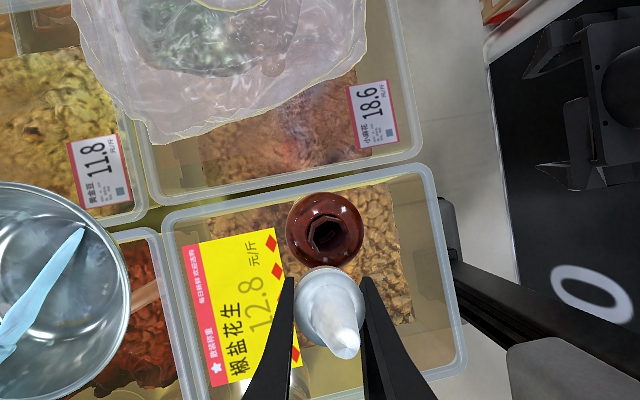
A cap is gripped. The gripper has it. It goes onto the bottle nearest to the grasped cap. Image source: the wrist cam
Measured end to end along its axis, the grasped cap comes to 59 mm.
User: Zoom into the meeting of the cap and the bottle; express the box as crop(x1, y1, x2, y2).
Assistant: crop(200, 70, 530, 400)
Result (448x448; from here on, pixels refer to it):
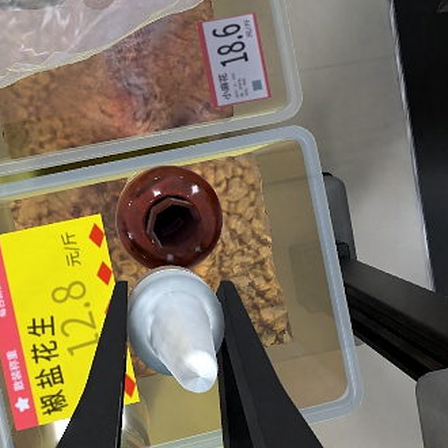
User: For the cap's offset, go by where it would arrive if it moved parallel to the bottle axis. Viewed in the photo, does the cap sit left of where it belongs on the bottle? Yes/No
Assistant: Yes
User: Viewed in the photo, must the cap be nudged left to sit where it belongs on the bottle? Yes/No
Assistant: No
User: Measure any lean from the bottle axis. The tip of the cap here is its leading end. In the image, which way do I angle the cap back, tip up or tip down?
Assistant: Tip up
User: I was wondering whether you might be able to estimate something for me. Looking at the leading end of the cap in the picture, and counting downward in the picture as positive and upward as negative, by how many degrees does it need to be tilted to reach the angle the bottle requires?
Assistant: -7°
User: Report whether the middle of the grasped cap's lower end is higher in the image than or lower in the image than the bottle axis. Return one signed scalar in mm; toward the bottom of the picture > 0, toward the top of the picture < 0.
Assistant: 21
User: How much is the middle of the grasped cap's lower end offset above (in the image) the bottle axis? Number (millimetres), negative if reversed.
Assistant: -21
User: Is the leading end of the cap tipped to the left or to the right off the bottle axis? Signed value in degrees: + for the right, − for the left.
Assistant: -1
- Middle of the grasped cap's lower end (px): (169, 309)
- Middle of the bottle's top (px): (177, 228)
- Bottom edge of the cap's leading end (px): (170, 355)
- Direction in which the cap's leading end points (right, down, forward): [-0.08, 0.10, 0.99]
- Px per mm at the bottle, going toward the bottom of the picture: 2.5
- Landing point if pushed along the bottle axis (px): (162, 282)
